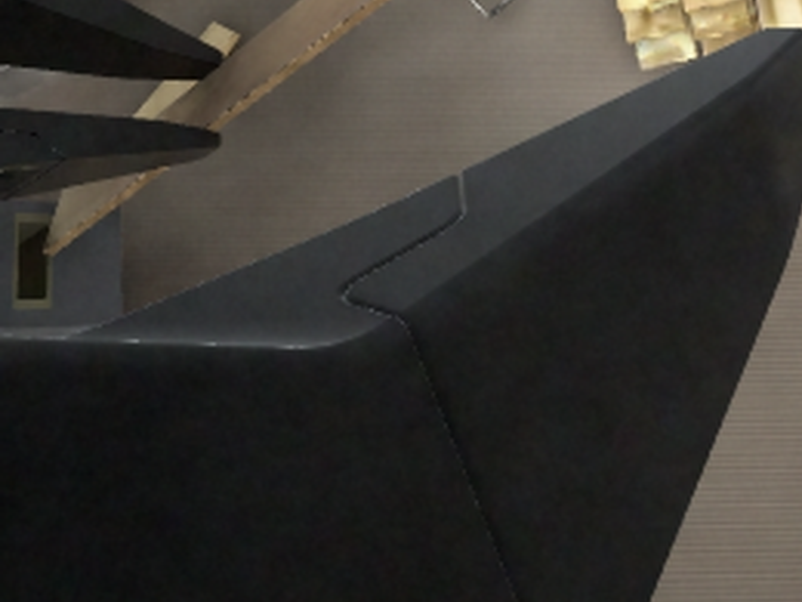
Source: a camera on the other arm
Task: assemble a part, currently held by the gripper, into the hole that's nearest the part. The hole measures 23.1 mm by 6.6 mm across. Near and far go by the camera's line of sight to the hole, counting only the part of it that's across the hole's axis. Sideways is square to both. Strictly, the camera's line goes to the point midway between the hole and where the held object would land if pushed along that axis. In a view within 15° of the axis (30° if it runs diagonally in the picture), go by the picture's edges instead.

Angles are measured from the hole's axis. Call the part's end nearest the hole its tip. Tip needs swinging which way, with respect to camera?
Toward the camera.
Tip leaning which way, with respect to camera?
Away from the camera.
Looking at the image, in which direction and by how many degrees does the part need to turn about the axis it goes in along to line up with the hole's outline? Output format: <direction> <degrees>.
counterclockwise 12
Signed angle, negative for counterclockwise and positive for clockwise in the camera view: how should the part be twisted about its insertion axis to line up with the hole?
-12°
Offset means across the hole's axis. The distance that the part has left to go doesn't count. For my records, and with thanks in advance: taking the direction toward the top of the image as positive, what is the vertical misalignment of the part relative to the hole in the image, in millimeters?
+4.3 mm
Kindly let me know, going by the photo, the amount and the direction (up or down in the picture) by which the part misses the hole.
Up, 4.3 mm
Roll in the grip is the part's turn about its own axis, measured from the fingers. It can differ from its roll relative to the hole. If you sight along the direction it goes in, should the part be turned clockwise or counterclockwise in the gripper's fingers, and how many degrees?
Counterclockwise, 9 degrees
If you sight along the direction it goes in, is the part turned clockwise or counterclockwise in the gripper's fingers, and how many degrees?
Clockwise, 9 degrees
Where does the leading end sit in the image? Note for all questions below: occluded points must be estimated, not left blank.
[58, 222]
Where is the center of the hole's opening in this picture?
[32, 260]
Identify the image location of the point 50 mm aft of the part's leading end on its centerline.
[141, 157]
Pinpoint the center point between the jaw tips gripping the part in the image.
[212, 103]
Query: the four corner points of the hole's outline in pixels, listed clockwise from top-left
[18, 222], [48, 222], [47, 298], [16, 299]
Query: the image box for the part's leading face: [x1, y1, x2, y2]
[41, 190, 74, 255]
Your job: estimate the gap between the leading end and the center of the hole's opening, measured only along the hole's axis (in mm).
16.9 mm
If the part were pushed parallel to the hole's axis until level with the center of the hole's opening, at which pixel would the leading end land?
[24, 246]
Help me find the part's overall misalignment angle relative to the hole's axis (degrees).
7°
